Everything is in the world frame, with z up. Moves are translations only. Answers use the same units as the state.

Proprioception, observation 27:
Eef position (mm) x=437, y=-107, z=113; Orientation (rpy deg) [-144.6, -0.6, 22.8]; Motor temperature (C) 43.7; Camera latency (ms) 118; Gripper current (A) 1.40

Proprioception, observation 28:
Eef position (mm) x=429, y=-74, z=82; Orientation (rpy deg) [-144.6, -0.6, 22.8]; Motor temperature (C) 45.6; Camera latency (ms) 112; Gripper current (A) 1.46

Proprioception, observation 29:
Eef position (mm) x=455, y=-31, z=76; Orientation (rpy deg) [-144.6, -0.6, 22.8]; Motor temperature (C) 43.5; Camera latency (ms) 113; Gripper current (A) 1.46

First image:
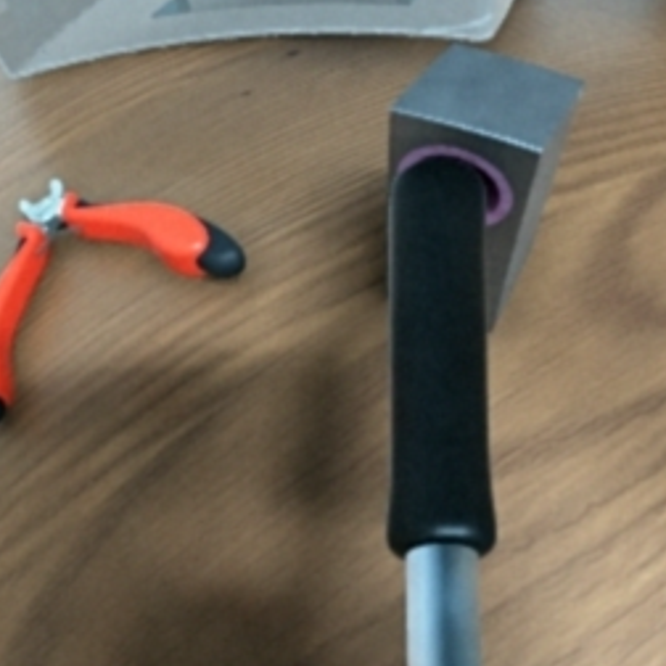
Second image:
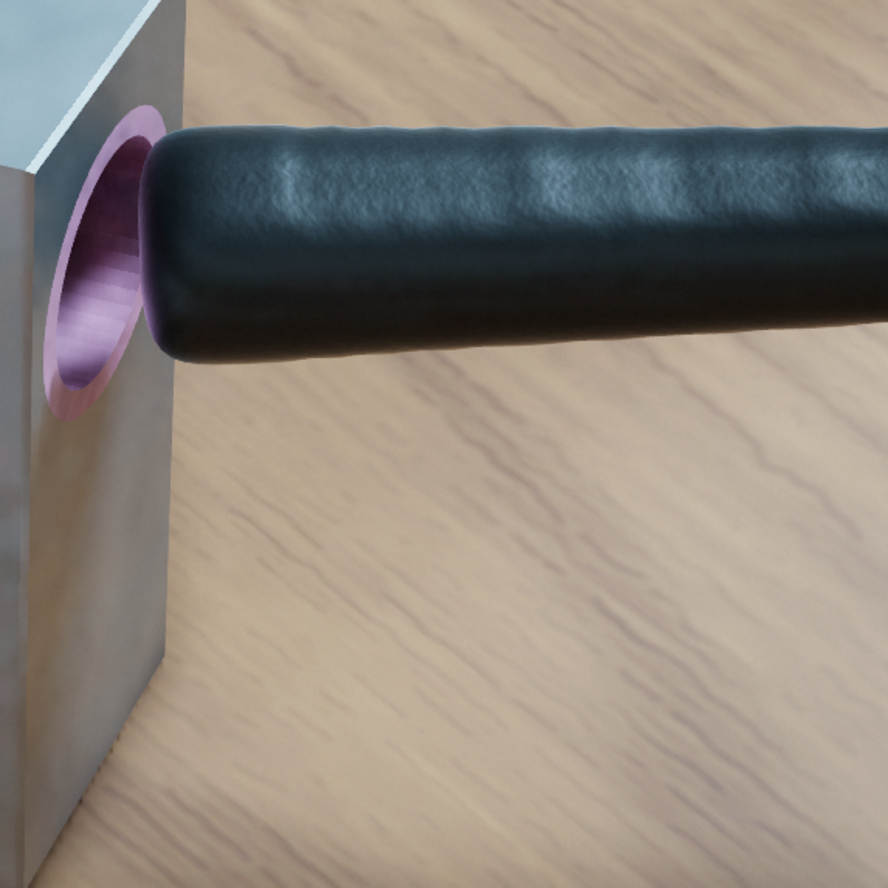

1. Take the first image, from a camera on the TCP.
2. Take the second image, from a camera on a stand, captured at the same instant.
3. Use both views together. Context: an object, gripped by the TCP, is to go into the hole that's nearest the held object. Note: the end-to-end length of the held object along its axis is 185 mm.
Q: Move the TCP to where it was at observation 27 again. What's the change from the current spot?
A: x=-18, y=-76, z=37
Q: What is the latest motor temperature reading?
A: 43.5 C
